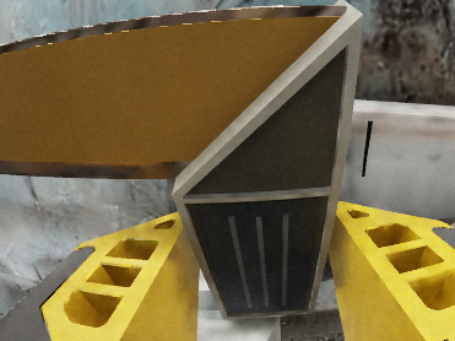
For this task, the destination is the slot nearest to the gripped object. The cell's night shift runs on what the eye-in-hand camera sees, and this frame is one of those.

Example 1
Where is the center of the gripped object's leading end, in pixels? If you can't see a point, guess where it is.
(267, 303)
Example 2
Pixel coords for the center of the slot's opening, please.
(201, 304)
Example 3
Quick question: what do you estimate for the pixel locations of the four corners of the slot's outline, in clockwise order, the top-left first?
(162, 287), (246, 291), (245, 320), (155, 315)
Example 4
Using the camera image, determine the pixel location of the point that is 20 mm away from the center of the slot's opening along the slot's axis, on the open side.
(191, 282)
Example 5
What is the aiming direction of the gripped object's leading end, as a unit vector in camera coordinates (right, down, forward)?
[0.03, 0.85, 0.53]
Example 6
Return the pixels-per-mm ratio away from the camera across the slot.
1.7
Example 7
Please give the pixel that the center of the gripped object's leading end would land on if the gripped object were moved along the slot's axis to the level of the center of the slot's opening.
(267, 306)
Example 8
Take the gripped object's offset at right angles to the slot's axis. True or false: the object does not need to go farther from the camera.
False
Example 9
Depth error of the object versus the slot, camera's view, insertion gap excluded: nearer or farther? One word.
nearer
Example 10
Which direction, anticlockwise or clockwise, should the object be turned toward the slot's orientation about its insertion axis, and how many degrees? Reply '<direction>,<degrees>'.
clockwise,2
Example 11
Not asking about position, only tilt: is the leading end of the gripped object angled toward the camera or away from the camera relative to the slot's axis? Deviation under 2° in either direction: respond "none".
Away
